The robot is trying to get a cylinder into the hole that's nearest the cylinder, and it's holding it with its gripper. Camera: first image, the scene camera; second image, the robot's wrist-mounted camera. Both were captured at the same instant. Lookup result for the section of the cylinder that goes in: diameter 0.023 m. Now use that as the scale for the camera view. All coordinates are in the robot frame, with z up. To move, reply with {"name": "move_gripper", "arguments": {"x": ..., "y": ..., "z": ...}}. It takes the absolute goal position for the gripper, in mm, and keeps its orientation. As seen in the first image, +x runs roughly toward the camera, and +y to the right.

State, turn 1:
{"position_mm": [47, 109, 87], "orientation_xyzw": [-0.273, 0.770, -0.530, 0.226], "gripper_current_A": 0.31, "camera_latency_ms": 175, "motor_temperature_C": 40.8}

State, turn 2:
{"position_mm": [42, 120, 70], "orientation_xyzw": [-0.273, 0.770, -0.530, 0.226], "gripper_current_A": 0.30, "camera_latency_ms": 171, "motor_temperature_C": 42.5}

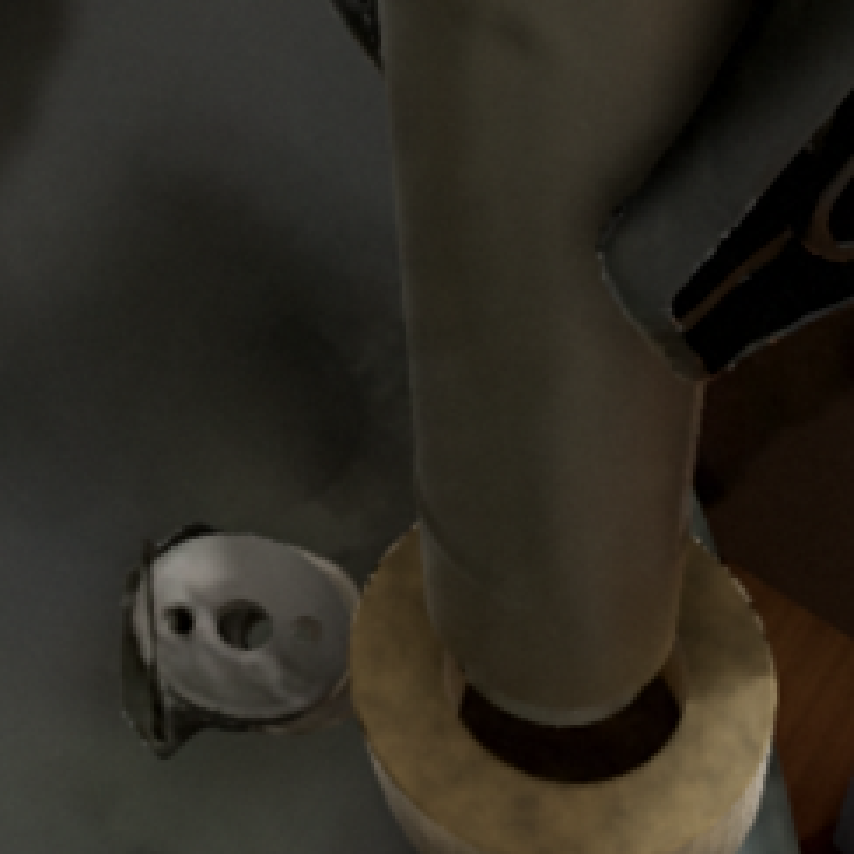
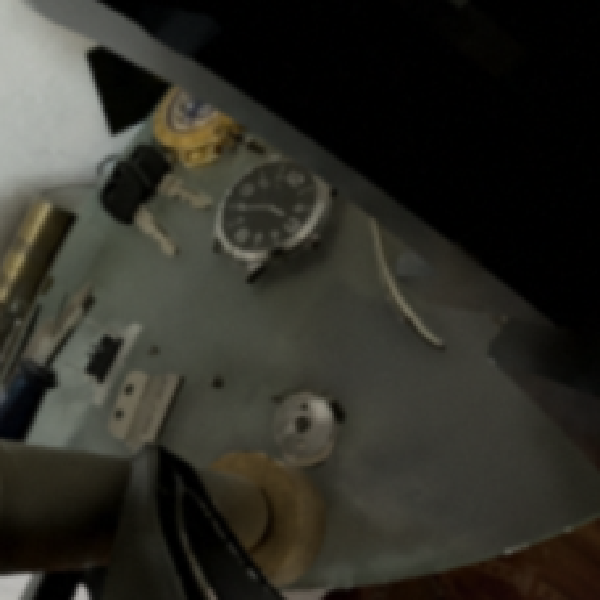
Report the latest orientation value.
[-0.273, 0.770, -0.530, 0.226]
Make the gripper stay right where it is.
{"name": "move_gripper", "arguments": {"x": 42, "y": 120, "z": 70}}
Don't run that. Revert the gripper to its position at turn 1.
{"name": "move_gripper", "arguments": {"x": 47, "y": 109, "z": 87}}
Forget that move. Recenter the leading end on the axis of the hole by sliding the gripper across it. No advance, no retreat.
{"name": "move_gripper", "arguments": {"x": 44, "y": 121, "z": 70}}
